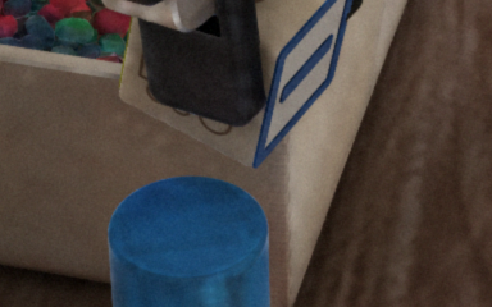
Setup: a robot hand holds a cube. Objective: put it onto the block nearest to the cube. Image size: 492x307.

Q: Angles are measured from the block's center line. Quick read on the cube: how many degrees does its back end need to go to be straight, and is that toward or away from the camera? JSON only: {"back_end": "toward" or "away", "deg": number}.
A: {"back_end": "away", "deg": 5}
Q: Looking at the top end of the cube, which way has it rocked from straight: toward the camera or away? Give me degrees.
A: Toward the camera, 5°
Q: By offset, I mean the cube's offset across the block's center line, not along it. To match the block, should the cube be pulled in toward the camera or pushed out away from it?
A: Pulled in
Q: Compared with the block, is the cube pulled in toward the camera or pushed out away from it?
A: Pushed out
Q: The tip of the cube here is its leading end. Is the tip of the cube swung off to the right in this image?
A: No.
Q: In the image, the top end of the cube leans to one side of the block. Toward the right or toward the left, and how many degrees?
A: Toward the right, 7°
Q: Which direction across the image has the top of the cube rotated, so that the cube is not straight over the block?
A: Right
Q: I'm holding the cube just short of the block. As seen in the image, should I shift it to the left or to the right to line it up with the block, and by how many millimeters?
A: To the left, 7.7 mm
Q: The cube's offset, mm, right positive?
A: 7.7 mm
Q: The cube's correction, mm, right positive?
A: -7.7 mm
